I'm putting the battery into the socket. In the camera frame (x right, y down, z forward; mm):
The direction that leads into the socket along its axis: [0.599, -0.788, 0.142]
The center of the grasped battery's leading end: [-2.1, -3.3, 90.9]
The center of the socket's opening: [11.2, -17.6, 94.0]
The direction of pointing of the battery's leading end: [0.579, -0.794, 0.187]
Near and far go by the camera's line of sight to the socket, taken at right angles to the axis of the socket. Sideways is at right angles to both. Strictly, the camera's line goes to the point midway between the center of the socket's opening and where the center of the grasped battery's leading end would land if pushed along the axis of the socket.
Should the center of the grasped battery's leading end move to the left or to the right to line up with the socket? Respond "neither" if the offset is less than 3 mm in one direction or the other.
neither
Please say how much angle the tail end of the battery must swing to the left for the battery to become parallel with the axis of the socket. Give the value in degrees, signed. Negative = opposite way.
1.0
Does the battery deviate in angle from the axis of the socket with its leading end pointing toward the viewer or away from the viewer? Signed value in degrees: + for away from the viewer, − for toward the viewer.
2.6
